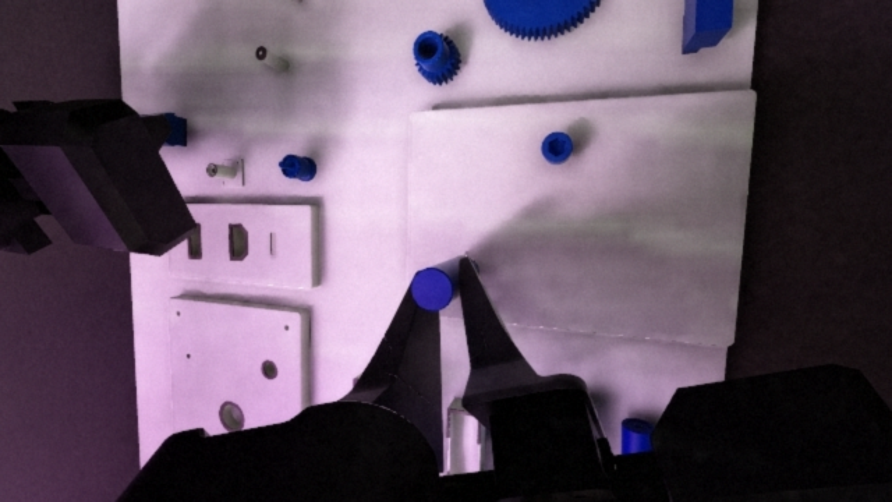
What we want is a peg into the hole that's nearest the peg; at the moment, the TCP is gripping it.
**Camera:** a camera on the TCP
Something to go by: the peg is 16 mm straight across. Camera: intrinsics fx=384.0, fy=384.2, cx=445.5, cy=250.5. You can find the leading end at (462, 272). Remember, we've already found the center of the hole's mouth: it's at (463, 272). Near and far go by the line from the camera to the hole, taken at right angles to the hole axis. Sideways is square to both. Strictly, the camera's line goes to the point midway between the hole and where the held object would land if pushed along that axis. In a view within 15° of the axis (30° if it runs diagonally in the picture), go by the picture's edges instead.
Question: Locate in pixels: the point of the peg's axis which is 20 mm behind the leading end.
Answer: (452, 278)
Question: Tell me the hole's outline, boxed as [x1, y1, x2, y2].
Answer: [447, 255, 479, 288]
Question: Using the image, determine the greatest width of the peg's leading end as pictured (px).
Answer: 33
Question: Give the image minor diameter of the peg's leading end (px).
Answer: 32
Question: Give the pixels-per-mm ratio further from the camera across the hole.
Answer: 1.9
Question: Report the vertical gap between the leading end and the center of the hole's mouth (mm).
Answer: 8
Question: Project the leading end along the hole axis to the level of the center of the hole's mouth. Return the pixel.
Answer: (466, 270)
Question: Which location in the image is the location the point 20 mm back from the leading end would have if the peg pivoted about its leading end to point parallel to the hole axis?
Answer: (450, 278)
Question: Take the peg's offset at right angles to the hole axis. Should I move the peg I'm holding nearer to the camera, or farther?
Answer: I should move it farther.
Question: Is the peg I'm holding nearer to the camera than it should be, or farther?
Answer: It's nearer than it should be.
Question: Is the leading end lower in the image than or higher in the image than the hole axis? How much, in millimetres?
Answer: 0 mm
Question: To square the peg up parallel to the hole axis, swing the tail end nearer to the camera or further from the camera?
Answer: further
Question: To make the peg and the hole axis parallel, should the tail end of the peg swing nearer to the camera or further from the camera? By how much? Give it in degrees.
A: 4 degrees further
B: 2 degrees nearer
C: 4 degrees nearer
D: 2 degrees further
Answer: D
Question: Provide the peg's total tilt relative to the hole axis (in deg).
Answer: 2
